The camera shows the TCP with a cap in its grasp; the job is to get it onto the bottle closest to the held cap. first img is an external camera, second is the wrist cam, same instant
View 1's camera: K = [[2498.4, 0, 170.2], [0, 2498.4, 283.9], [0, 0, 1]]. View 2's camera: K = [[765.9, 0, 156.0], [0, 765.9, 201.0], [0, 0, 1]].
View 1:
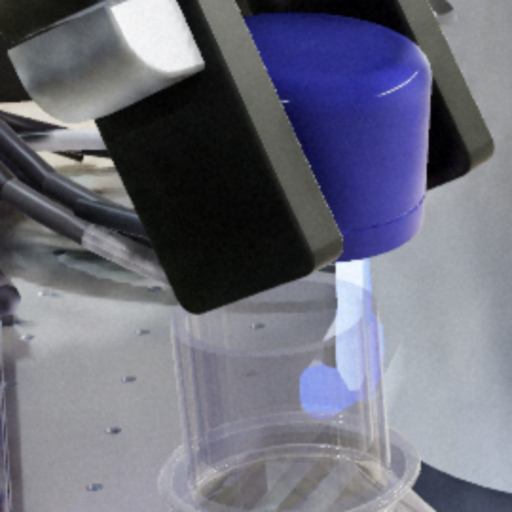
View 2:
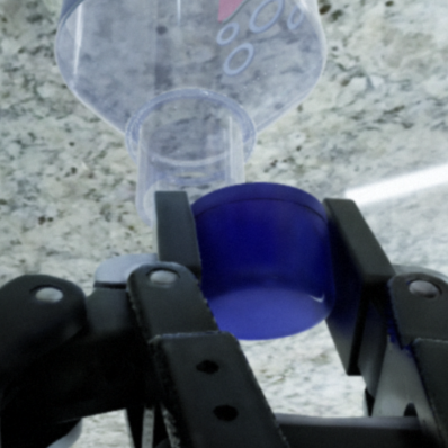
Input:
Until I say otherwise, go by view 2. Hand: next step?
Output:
Swing the cap's tail end 8° nearer to the camera, pivoting on its leading end. Move the cap 13.5 mm to the left and 2.3 mm further from the camera. Then push it straight on.
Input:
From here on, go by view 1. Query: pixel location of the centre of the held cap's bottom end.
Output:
(297, 213)
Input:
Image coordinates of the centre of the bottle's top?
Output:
(274, 314)
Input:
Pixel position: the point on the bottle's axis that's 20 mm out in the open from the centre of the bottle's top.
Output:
(259, 157)
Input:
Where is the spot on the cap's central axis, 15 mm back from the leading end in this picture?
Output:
(303, 100)
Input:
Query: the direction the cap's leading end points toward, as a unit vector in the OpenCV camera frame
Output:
[-0.03, 0.91, 0.42]
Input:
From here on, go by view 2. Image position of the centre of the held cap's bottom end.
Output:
(252, 222)
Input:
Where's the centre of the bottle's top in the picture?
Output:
(190, 204)
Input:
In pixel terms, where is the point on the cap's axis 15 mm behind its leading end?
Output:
(257, 284)
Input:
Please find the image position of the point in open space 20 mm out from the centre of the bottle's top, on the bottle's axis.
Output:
(191, 276)
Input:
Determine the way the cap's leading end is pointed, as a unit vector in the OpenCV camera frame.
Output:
[0.00, -0.84, 0.55]
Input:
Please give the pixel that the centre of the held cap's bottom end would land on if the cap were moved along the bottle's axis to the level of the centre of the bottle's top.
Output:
(251, 195)
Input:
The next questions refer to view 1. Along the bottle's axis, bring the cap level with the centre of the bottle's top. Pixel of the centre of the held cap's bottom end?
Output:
(302, 271)
